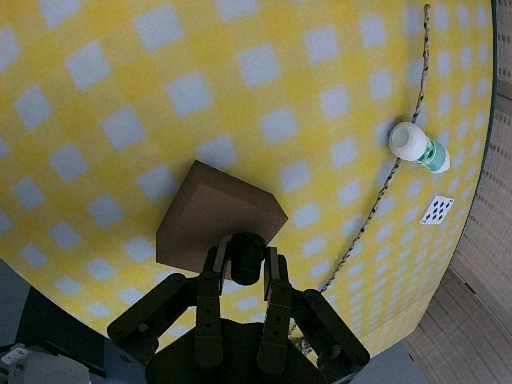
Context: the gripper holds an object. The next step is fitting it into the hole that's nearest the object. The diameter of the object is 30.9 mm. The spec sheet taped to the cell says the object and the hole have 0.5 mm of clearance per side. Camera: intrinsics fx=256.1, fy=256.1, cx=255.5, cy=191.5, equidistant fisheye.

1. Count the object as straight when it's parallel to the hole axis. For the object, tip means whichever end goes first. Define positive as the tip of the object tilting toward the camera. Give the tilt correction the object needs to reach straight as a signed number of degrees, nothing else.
7
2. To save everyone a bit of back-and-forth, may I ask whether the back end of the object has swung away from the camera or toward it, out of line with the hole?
Toward
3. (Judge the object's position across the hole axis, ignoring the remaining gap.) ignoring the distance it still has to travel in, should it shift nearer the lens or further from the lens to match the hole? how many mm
further from the lens, 6.4 mm
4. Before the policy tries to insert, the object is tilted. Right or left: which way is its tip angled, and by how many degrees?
Right, 18 degrees
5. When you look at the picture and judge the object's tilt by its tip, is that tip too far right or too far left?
The tip is too far right.
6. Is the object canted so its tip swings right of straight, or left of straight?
Right
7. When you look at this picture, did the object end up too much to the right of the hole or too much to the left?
right
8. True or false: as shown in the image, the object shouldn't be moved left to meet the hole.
False
